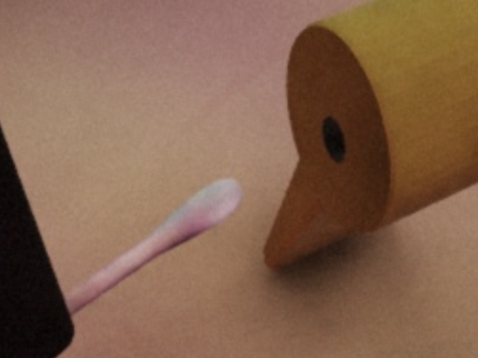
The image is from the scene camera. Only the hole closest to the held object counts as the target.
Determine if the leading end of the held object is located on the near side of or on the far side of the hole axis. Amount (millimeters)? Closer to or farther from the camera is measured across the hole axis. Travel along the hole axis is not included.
Near side, 9 mm
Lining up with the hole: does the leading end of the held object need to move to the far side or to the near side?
Far side
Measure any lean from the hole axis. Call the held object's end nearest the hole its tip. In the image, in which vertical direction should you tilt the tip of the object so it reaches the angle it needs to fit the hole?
Down
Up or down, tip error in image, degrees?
Up 10.3°
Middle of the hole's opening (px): (333, 140)
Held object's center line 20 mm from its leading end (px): (100, 283)
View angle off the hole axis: 63.2 degrees
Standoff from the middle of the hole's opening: 18 mm
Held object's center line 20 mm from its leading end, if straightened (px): (81, 253)
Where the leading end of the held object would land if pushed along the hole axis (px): (365, 132)
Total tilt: 10.7 degrees
